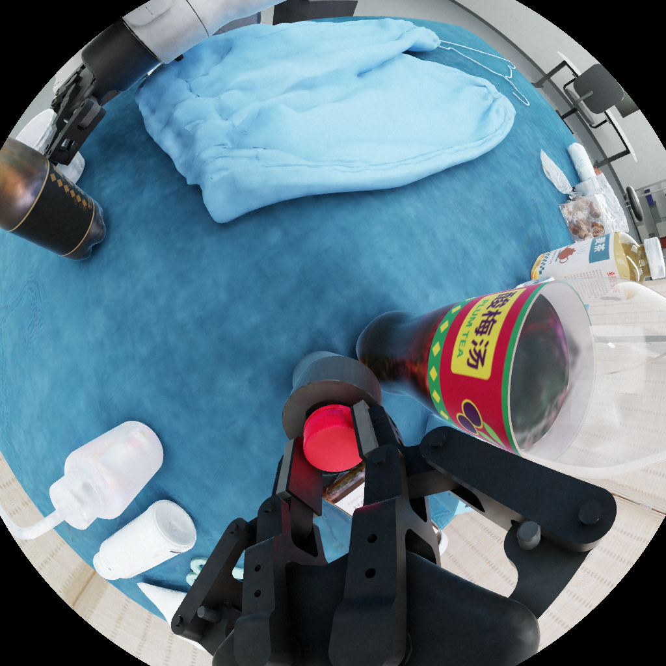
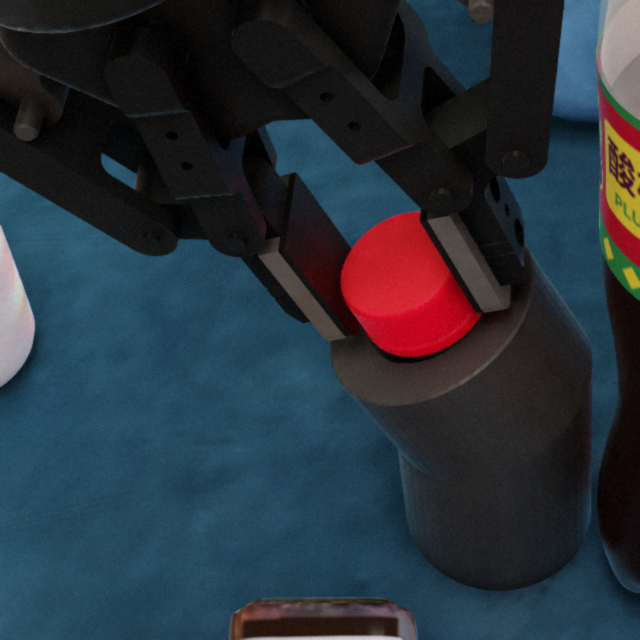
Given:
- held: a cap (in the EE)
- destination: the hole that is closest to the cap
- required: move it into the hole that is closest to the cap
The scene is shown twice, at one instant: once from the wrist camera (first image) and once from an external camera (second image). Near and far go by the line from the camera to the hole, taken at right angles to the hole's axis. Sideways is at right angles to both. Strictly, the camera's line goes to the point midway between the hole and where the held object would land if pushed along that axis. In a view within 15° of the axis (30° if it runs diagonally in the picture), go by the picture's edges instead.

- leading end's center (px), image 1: (334, 430)
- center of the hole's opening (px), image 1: (332, 426)
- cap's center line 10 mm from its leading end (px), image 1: (335, 442)
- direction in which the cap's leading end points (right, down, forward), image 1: [-0.05, -0.27, 0.96]
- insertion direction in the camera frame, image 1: [0.10, -0.26, 0.96]
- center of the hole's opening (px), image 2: (428, 308)
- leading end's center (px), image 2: (426, 301)
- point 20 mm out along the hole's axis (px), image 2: (387, 256)
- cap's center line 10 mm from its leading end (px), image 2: (410, 277)
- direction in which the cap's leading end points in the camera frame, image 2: [0.42, 0.54, 0.73]
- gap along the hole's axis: 3 mm
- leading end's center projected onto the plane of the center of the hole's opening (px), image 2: (433, 310)
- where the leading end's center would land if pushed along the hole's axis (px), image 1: (335, 426)
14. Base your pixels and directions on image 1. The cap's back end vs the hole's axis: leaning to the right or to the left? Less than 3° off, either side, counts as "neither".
right
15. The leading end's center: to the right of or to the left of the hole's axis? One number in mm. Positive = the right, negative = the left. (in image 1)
2
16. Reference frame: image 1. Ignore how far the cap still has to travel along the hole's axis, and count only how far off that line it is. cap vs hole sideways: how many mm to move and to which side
2 mm, left
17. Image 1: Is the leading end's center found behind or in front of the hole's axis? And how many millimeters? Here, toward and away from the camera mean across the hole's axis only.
0 mm
